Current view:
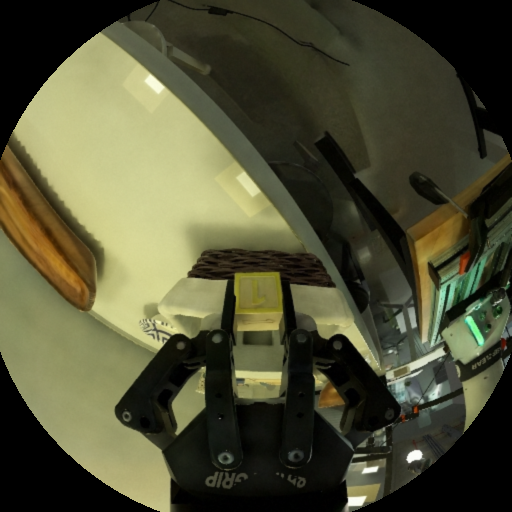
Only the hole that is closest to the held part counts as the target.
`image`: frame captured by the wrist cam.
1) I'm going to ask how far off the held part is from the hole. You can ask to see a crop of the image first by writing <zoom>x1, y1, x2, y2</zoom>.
<zoom>190, 250, 320, 380</zoom>
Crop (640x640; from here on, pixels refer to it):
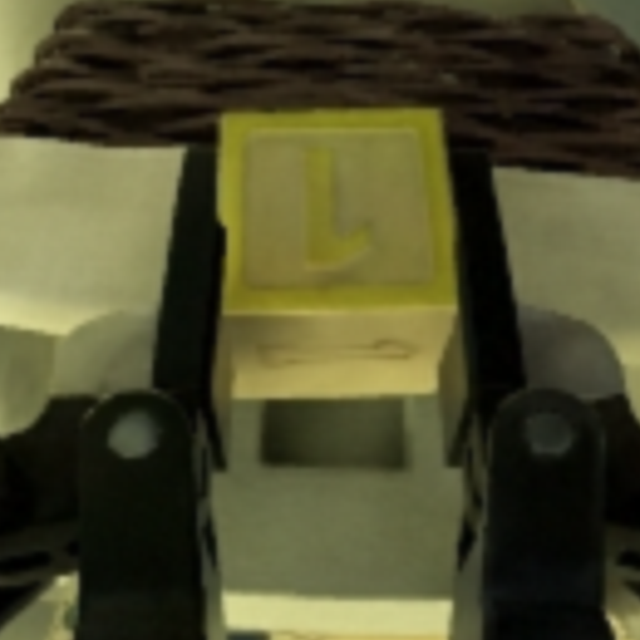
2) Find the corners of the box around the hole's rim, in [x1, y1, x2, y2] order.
[253, 326, 415, 470]
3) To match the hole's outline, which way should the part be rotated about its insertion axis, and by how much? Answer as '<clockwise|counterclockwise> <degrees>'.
clockwise 4
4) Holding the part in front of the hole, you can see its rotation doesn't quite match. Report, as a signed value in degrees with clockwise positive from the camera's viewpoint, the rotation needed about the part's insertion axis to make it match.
+4 degrees
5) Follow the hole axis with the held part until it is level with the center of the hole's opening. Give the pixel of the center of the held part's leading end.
(323, 436)
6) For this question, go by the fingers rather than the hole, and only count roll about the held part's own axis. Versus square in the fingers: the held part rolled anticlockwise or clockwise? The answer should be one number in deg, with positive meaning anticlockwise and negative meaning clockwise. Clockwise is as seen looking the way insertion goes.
2
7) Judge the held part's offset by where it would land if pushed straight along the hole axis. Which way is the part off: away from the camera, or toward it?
toward
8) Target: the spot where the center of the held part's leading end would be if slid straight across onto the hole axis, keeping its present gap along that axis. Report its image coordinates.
(348, 258)
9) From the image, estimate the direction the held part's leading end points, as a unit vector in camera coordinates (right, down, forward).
[-0.01, 0.67, 0.74]
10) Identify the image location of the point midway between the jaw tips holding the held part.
(335, 194)
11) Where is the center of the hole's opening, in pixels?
(336, 396)
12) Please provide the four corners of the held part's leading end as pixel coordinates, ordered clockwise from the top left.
(235, 223), (419, 219), (437, 394), (232, 400)
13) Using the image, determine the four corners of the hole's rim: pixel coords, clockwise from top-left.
(264, 326), (412, 332), (415, 470), (253, 464)
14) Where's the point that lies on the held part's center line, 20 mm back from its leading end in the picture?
(334, 243)
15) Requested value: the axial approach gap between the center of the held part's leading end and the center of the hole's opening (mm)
52
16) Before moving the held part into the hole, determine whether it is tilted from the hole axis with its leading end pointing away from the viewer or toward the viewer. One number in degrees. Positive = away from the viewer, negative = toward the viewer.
5
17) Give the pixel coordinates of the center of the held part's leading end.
(331, 306)
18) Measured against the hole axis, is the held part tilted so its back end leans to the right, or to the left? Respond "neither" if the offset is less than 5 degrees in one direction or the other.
neither
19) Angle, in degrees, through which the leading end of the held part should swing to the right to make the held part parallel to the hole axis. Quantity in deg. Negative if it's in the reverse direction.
0
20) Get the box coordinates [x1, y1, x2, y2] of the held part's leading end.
[232, 219, 437, 400]
